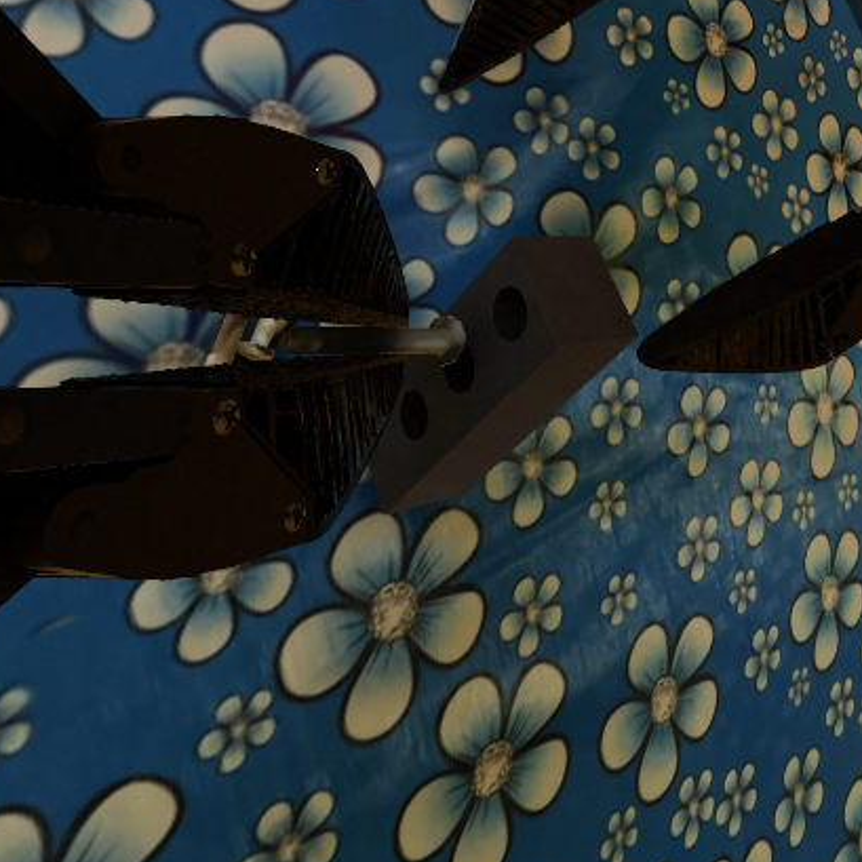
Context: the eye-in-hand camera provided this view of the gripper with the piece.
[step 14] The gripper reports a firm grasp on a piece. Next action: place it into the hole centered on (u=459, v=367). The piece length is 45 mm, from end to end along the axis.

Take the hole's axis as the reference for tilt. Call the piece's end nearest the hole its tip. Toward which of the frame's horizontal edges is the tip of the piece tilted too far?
Toward the bottom edge
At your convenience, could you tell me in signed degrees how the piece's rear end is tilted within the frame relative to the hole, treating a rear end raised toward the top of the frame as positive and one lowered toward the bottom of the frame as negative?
+4°
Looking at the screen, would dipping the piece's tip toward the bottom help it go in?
No
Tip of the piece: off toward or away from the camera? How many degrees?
Away, 14°
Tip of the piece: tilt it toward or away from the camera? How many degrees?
Toward, 14°
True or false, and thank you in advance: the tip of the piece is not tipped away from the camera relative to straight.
False
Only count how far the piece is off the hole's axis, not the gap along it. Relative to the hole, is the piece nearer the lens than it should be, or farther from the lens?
Nearer
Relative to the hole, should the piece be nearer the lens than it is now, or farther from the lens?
Farther
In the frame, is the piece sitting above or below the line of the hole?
Above
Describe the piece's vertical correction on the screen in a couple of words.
Move it down
